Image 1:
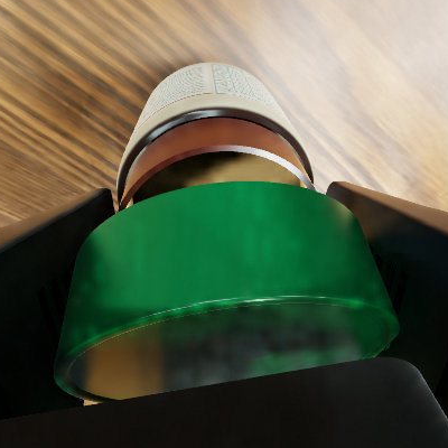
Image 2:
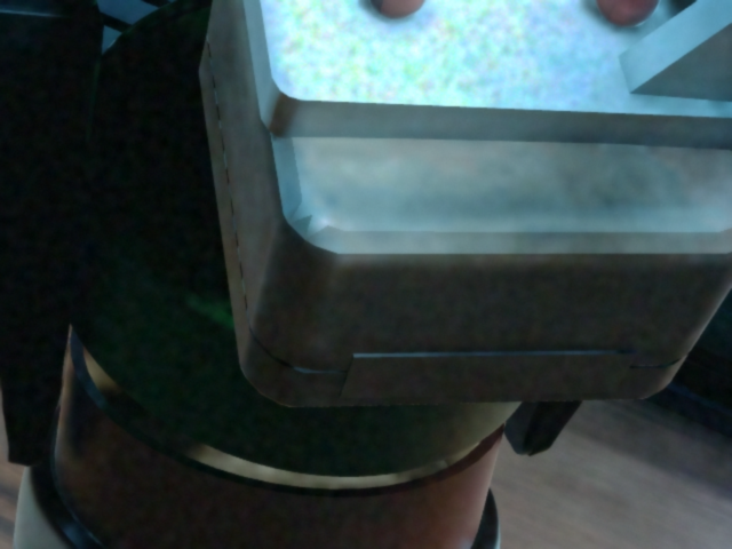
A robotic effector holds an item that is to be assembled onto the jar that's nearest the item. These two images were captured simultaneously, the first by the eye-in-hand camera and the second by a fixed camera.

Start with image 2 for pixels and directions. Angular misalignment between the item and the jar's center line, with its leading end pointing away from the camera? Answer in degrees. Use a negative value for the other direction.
17
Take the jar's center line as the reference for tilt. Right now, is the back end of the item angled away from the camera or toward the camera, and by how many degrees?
Toward the camera, 17 degrees
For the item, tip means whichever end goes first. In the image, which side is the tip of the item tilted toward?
Left
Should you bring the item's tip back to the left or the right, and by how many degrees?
The right, 6°
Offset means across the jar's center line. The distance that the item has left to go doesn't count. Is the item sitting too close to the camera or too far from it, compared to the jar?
Too far
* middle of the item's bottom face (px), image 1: x=225, y=269
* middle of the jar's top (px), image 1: x=222, y=239
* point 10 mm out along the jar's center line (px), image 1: x=225, y=266
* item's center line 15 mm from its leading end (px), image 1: x=231, y=337
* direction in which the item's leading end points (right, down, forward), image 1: [-0.12, -0.68, 0.72]
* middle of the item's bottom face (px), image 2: x=303, y=268
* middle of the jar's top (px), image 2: x=291, y=363
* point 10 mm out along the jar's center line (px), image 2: x=304, y=300
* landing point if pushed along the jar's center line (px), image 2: x=286, y=353
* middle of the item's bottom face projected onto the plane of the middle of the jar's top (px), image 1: x=221, y=232
